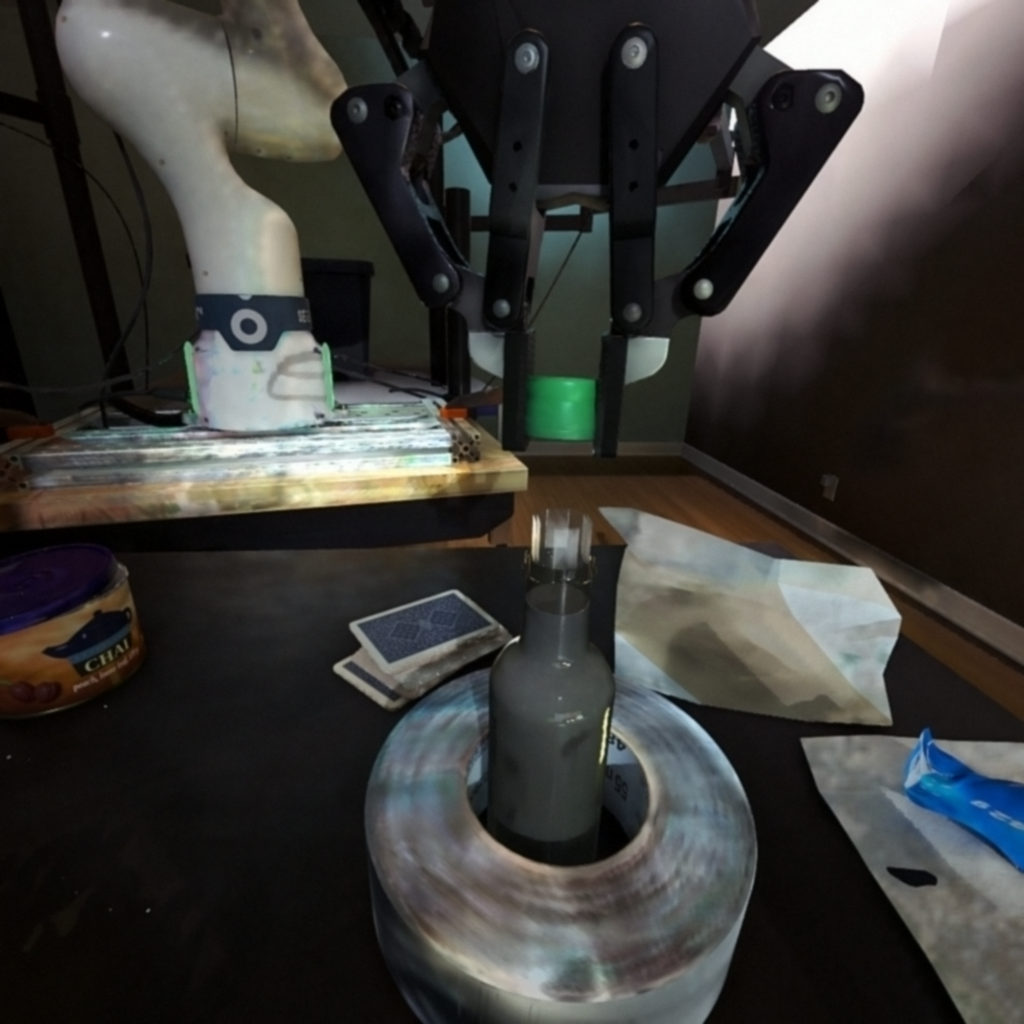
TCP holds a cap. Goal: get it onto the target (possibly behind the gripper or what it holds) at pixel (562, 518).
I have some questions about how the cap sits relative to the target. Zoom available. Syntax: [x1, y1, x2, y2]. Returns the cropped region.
[440, 360, 650, 570]
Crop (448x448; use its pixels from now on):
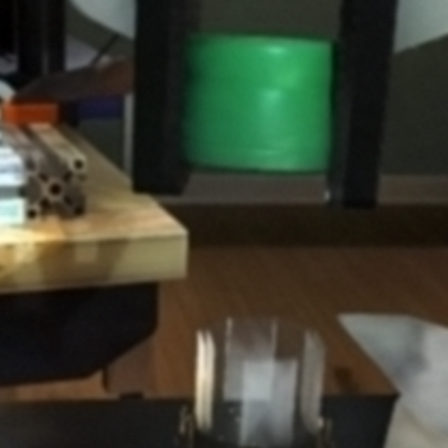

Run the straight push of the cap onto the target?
Not yet. Tilt the cap's top 6 deg closer to the camera, pivoting on its leading end. Move the cap 2.6 mm right and 6.1 mm closer to the camera. Then slide it straight on.
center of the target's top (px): (261, 338)
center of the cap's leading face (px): (255, 161)
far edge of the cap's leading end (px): (256, 153)
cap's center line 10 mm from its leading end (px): (260, 95)
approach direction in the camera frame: [-0.03, 0.93, 0.36]
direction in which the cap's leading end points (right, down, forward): [-0.05, 0.97, 0.25]
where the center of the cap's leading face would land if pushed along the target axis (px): (245, 323)
